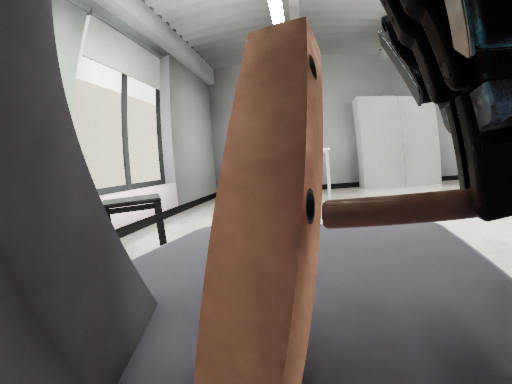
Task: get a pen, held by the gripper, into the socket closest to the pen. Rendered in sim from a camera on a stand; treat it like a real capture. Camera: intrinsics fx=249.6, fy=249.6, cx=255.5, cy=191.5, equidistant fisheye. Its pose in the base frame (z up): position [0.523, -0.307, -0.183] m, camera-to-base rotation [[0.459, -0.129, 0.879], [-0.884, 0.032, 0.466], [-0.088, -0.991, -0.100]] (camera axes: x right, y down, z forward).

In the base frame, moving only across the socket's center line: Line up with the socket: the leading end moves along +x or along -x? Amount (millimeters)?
+x, 5 mm

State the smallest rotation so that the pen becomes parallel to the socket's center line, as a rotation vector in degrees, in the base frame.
[2, 0, -3]

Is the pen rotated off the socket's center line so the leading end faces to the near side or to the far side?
Near side

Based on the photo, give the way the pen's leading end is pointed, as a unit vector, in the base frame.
[-0.06, 1.00, -0.04]

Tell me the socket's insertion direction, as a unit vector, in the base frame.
[0.00, 1.00, 0.00]

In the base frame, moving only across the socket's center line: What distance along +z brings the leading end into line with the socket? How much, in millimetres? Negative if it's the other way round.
2

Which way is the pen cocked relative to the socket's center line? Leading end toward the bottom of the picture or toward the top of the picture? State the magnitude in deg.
Down, 3 deg

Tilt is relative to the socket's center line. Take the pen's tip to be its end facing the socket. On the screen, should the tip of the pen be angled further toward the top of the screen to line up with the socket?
Yes

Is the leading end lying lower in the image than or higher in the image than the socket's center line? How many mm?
Lower, 3 mm

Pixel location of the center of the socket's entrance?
(310, 206)

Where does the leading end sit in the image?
(323, 214)

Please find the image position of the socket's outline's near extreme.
(306, 206)

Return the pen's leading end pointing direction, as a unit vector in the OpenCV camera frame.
[-0.90, 0.08, 0.42]

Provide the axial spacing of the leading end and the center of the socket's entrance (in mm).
6 mm

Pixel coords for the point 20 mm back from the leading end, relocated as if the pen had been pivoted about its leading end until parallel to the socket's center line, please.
(384, 214)

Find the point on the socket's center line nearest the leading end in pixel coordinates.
(326, 206)

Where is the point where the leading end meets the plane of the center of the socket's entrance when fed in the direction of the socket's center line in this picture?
(307, 214)
